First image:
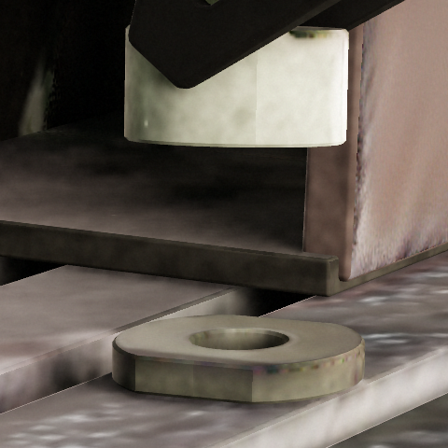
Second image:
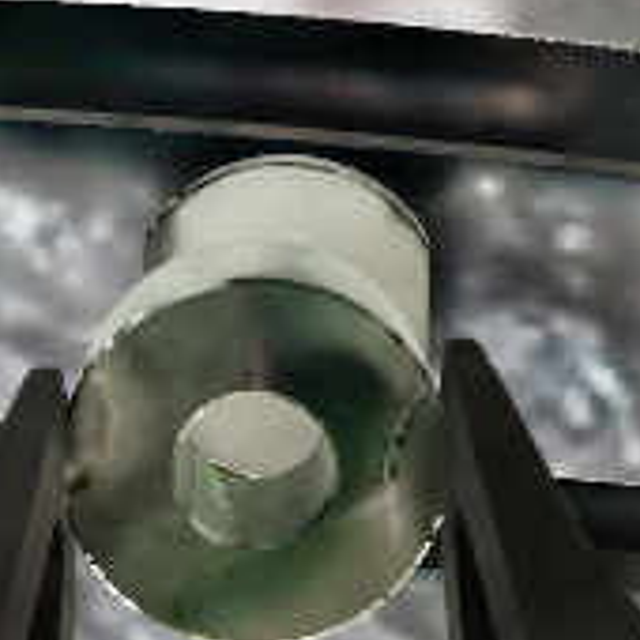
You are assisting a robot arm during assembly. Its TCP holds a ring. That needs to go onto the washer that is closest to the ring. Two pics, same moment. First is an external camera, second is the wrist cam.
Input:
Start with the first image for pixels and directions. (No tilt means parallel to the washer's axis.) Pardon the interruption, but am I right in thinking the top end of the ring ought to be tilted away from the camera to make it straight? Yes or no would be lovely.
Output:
No
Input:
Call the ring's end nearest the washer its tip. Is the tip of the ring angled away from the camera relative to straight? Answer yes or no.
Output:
no
